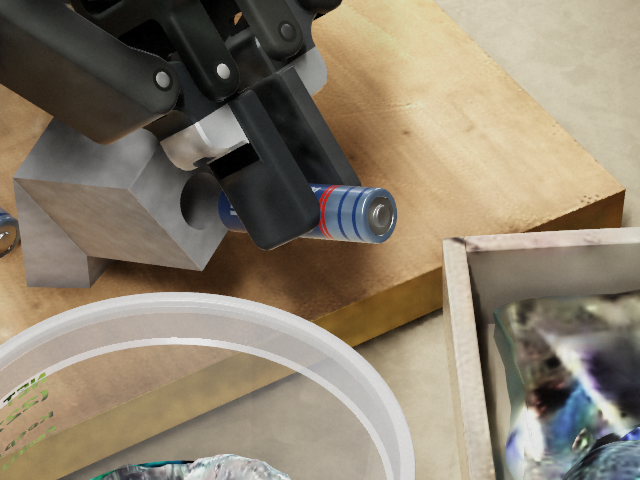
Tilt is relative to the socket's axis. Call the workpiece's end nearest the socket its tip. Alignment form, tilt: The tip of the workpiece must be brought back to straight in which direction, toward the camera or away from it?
The tip must be brought back 3° away from the camera.

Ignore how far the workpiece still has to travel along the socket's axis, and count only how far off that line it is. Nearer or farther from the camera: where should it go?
nearer
